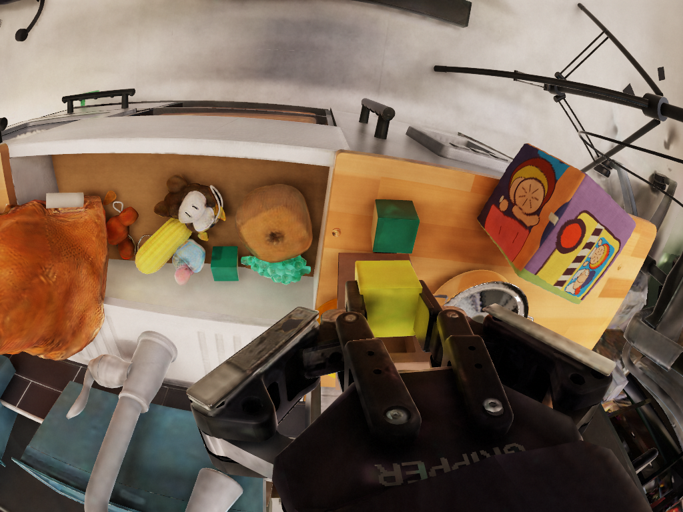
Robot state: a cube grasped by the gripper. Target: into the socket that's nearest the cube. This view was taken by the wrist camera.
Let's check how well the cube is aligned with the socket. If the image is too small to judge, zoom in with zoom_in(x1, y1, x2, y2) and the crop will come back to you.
zoom_in(330, 260, 450, 380)
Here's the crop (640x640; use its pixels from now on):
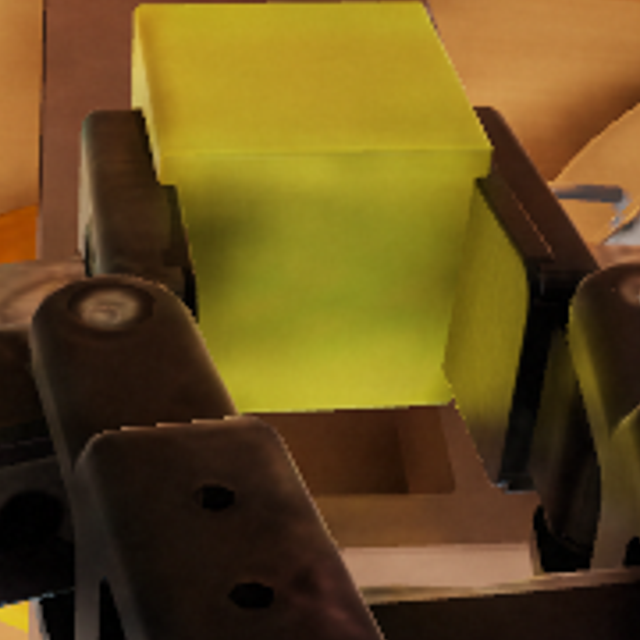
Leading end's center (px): (281,322)
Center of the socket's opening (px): (271,379)
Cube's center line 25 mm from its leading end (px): (300,112)
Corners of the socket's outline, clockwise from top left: (105,275), (408,276), (457,493), (110,497)
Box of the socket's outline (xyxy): [105, 275, 457, 497]
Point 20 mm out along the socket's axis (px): (289,231)
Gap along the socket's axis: 8 mm
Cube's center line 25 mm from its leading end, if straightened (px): (304,123)
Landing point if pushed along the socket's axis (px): (274,380)
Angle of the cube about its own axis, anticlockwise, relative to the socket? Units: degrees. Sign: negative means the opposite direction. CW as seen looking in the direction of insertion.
2
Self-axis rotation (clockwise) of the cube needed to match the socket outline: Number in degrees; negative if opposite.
2
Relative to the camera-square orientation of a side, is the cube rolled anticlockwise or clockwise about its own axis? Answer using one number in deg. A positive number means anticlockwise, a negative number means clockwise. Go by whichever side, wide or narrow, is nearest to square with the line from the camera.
11
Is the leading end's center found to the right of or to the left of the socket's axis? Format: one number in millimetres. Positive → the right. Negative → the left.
0
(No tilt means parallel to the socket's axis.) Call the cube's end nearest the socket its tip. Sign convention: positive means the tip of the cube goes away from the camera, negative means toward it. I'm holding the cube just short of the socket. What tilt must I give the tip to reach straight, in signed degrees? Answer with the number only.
4
